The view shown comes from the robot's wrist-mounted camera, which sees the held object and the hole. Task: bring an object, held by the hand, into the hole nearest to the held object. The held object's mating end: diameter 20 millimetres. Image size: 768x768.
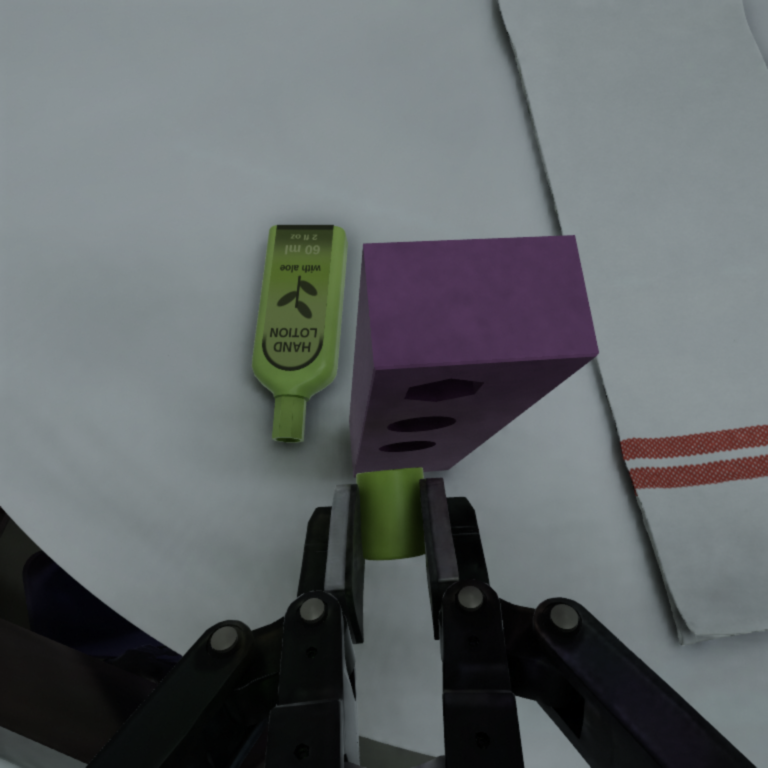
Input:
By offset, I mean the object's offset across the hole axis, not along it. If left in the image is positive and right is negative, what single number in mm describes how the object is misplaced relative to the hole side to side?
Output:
+11 mm
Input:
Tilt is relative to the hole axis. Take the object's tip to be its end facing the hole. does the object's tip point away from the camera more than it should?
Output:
no
